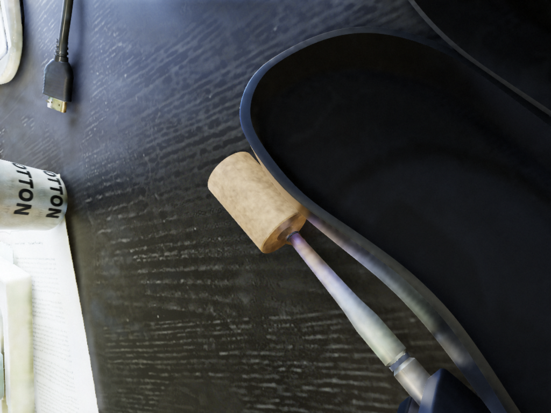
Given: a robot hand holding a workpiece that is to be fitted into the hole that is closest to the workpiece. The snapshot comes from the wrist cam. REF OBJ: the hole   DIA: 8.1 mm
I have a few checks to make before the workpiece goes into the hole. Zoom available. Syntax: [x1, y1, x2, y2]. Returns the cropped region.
[270, 210, 370, 310]
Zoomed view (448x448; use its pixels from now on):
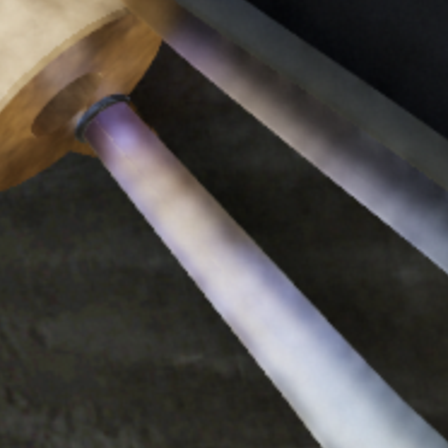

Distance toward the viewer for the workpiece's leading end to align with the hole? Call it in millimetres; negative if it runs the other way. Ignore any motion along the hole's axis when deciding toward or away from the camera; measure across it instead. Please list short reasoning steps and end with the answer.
Leading end at [99, 115], hole at [66, 104]
Gap along the axis ≈ 0.4 mm
Pushed straight in, it lands at [96, 112]
Its miss has a component of 26.0 px away from the viewer
Scale that way ≈ 3.39 px/mm
Offset = 26.0 / 3.39 = 7.7 mm
=> 7.7

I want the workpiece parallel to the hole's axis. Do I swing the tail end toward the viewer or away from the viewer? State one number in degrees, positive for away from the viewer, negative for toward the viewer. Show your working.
If it were straight, the workpiece would be seen about 73° from end-on
It's seen about 68° from end-on
Its tail end leans 73 - 68 = 5° toward the viewer, so its leading end points away from the viewer
=> 5

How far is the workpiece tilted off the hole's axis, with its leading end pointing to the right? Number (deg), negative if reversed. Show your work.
Leading end at [99, 115]
30 mm back along its center line: [315, 369]
If it were straight, that would be at [325, 366]
The difference has a component of 10.0 px to the left
At about 11.85 px/mm, that's 10.0 / 11.85 = 0.8 mm
Its tail end leans asin(0.8 / 30) = 2° that way, so its leading end points to the right
=> 2

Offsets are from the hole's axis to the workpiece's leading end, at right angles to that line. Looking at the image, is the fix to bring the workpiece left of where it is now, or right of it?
The fix is to bring it left.

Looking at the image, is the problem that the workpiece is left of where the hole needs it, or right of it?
It's right of it.
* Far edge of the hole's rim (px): [76, 115]
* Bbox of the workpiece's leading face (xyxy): [72, 91, 125, 138]
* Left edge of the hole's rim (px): [31, 136]
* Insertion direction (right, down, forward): [-0.63, -0.68, 0.37]
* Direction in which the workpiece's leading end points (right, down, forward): [-0.58, -0.68, 0.45]
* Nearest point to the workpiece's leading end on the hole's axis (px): [69, 107]
